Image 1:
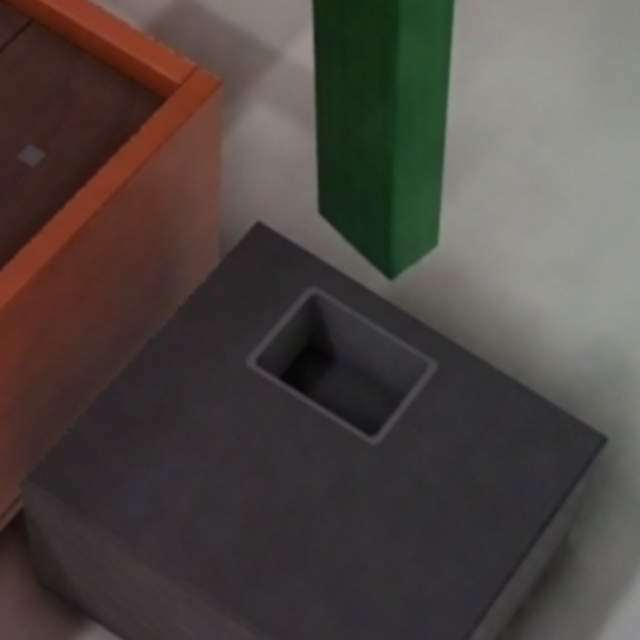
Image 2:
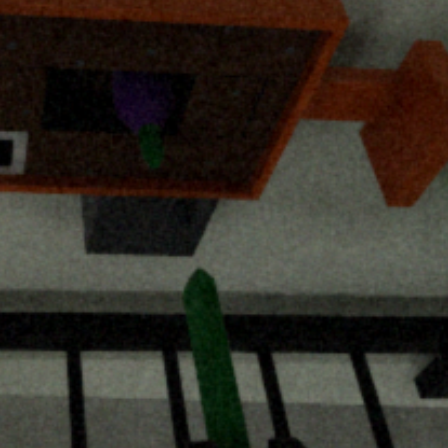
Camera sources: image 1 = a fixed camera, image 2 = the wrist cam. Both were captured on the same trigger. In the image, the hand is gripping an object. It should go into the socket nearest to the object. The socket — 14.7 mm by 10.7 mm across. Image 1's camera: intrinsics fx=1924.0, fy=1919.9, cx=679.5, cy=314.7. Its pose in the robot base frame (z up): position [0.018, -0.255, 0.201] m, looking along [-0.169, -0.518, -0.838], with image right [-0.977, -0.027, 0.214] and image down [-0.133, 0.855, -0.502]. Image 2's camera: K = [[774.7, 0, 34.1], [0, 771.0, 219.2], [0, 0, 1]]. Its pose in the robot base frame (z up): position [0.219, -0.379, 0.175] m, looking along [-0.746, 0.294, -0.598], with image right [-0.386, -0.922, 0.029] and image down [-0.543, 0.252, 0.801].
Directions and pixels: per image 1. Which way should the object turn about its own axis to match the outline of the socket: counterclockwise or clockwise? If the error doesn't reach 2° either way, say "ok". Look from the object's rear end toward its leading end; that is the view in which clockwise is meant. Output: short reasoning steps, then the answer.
Across its leading end, its midline runs from (364, 267) to (390, 247)
Matched to the socket, that would run from (368, 269) to (387, 245)
So it's rolled about 13° clockwise
Final answer: counterclockwise
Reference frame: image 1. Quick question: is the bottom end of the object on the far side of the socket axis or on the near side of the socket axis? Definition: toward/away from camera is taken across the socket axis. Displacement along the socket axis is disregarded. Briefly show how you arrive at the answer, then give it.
Image 1: leading end at (377, 257), socket at (342, 363)
Image 2: leading end at (195, 273), socket at (186, 210)
Let g be the gap along the axis, d the offset away from image 1's camera, and s the offset to the right in image 1
s ≈ 1.8 mm
In image 1 it looks 10.2 mm out along the axis: 0.48 g + 0.87 d - 0.01 s = 10.2
In image 2 it looks 19.6 mm out along the axis: 0.81 g - 0.07 d + 0.59 s = 19.6
Solving: g = 22.8 mm, d = -0.8 mm
Final answer: near side
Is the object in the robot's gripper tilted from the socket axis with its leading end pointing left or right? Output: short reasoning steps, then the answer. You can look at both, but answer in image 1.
Leading end at (377, 257)
30 mm back along its center line: (381, 49)
If it were straight, that would be at (408, 58)
The difference has a component of 28.2 px left
At about 12.75 px/mm, that's 28.2 / 12.75 = 2.2 mm
Its rear end leans asin(2.2 / 30) = 4° that way, so its leading end points right
Final answer: right
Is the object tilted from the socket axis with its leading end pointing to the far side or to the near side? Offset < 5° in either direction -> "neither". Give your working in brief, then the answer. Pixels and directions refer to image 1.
Leading end at (377, 257)
30 mm back along its center line: (381, 49)
If it were straight, that would be at (408, 58)
The difference has a component of 5.4 px to the far side
At about 9.93 px/mm, that's 5.4 / 9.93 = 0.5 mm
Its rear end leans asin(0.5 / 30) = 1° that way, so its leading end points to the near side
Final answer: neither
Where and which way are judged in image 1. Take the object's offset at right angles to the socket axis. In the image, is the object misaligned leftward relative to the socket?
No
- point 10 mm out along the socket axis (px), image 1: (349, 314)
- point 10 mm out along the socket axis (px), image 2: (191, 235)
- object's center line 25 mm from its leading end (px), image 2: (209, 343)
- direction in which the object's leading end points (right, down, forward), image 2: [-0.02, -0.75, 0.66]
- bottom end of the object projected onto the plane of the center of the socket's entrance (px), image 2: (184, 213)
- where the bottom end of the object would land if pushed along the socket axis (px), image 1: (359, 374)
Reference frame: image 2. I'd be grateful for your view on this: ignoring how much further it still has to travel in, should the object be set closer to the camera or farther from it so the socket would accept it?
closer
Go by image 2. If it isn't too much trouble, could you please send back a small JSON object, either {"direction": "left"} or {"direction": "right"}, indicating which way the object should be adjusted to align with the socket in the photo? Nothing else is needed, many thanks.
{"direction": "right"}
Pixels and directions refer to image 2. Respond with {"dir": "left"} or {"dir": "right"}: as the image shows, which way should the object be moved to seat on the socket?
{"dir": "right"}
